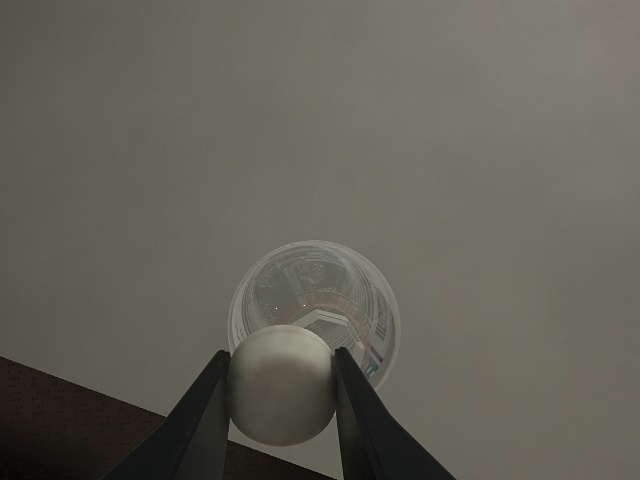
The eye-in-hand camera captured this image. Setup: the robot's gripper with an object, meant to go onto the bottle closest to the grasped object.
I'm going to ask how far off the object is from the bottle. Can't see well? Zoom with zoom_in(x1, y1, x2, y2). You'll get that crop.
zoom_in(90, 180, 390, 480)
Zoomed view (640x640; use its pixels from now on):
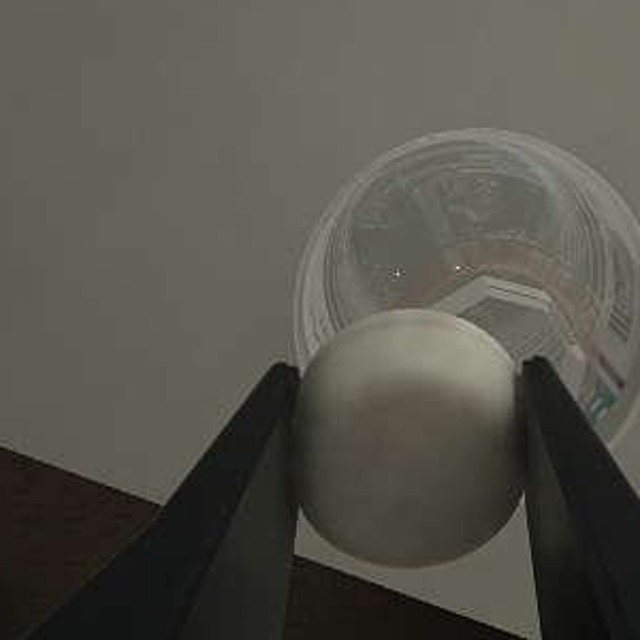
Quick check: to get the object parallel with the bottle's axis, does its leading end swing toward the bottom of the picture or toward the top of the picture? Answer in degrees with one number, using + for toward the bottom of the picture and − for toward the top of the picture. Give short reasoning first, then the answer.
Leading end at [411, 414]
10 mm back along its center line: [410, 461]
If it were straight, that would be at [410, 436]
The difference has a component of 25.5 px toward the bottom of the picture
At about 8.8 px/mm, that's 25.5 / 8.8 = 2.9 mm
Its tail end leans asin(2.9 / 10) = 17° that way, so its leading end points toward the top of the picture
Final answer: +17
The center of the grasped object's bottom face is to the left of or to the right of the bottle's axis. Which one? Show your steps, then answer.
Leading end at [411, 414], bottle at [499, 374]
Gap along the axis ≈ 7.3 mm
Pushed straight on, it lands at [411, 399]
Its miss has a component of 87.8 px left
Scale that way ≈ 7.68 px/mm
Offset = 87.8 / 7.68 = 11.4 mm
Final answer: Left
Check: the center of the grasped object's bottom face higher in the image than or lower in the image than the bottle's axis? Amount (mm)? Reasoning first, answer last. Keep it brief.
Leading end at [411, 414], bottle at [499, 374]
Gap along the axis ≈ 7.3 mm
Pushed straight on, it lands at [411, 399]
Its miss has a component of 23.9 px toward the bottom of the picture
Scale that way ≈ 7.69 px/mm
Offset = 23.9 / 7.69 = 3.1 mm
Final answer: Lower, 3.1 mm
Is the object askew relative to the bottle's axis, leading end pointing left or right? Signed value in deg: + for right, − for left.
0
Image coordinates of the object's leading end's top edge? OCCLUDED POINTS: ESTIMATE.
[410, 308]
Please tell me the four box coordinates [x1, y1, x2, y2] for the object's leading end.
[295, 308, 526, 512]
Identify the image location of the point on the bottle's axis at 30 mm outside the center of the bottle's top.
[521, 439]
